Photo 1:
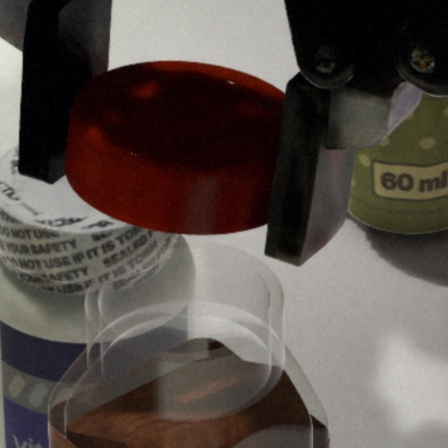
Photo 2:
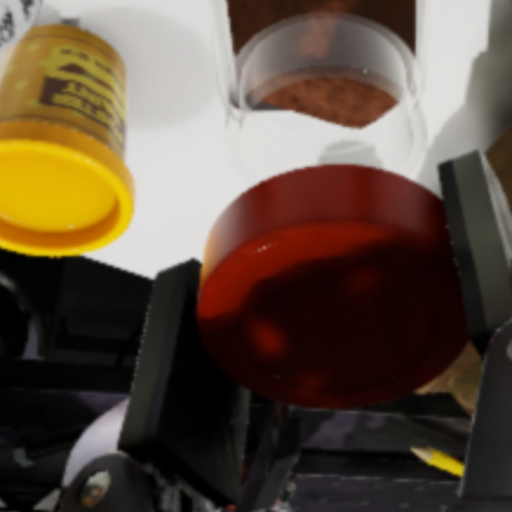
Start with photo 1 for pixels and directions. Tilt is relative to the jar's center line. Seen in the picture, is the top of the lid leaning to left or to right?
right

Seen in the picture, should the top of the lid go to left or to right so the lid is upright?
left

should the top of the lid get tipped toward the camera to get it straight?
yes

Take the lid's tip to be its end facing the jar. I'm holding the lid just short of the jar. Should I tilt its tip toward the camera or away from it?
Away from the camera.
